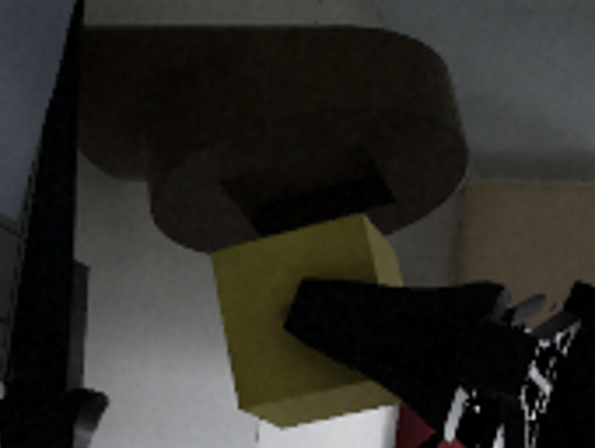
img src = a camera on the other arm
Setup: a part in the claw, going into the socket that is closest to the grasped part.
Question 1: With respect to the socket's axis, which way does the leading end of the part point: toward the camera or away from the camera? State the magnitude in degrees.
Toward, 9 deg
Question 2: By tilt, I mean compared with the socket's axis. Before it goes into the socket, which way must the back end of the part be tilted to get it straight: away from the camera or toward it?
The back end must be tilted 9° toward the camera.
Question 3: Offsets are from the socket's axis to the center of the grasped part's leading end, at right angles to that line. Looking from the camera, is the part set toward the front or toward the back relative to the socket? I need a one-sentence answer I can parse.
It is set toward the front.
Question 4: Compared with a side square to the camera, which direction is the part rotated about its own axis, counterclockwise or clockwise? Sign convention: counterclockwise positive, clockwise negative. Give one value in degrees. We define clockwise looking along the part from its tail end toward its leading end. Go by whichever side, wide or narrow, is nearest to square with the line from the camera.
11
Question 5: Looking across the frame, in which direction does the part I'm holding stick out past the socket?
To the left.
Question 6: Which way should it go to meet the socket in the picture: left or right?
Right
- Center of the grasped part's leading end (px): (304, 250)
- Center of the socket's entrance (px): (309, 191)
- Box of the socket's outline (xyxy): [217, 140, 396, 237]
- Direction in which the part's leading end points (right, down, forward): [-0.15, -0.93, 0.33]
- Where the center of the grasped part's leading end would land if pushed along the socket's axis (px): (288, 165)
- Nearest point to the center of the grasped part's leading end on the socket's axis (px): (325, 274)
